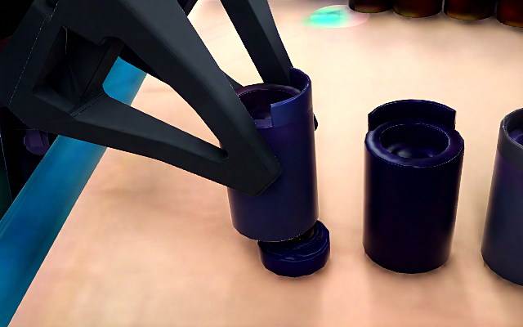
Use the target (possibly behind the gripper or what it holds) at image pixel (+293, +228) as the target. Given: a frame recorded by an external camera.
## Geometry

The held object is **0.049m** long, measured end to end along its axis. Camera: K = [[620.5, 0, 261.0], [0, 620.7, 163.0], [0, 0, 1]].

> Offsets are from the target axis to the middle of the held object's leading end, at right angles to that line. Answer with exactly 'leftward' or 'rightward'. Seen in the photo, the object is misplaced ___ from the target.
leftward
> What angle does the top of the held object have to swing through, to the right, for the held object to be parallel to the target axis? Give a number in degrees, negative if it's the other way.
1
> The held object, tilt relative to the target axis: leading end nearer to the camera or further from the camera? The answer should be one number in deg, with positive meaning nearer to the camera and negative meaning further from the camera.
1
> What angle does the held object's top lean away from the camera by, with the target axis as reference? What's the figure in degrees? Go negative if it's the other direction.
1
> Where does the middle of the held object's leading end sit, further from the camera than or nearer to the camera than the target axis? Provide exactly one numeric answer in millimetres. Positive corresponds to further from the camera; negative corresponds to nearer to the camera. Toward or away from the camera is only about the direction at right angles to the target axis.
4.1
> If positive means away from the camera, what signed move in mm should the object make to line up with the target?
-4.1 mm
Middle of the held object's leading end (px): (275,214)
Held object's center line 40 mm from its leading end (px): (263,111)
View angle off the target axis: 50 deg
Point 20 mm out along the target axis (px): (289,181)
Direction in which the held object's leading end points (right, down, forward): [0.10, 0.84, 0.53]
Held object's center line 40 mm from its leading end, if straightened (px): (266,113)
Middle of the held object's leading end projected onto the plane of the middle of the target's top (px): (275,222)
